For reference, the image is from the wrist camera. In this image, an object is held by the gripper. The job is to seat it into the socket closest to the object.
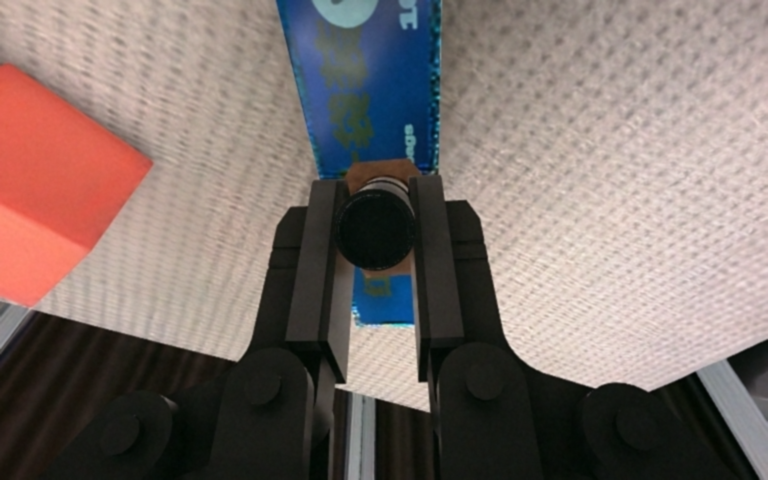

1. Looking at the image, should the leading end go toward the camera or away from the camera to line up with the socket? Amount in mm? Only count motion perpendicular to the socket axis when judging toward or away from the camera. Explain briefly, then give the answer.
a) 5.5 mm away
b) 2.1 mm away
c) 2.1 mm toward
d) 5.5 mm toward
Leading end at [384, 206], socket at [384, 206]
Gap along the axis ≈ 5.0 mm
Pushed straight in, it lands at [385, 212]
Its miss has a component of 6.8 px toward the camera
Scale that way ≈ 3.27 px/mm
Offset = 6.8 / 3.27 = 2.1 mm
Final answer: b
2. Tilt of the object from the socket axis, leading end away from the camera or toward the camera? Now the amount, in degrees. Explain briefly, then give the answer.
Leading end at [384, 206]
30 mm back along its center line: [378, 220]
If it were straight, that would be at [378, 154]
The difference has a component of 59.5 px toward the camera
At about 4.58 px/mm, that's 59.5 / 4.58 = 13.0 mm
Its tail end leans asin(13.0 / 30) = 26° that way, so its leading end points away from the camera
Final answer: away, 26°
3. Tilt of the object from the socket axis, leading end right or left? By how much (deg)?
right, 3°
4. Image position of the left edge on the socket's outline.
[350, 210]
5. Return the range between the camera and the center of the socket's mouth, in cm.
11.6 cm
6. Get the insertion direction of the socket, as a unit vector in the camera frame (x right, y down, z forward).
[0.04, 0.27, 0.96]
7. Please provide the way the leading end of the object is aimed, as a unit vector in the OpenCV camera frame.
[0.04, -0.17, 0.98]
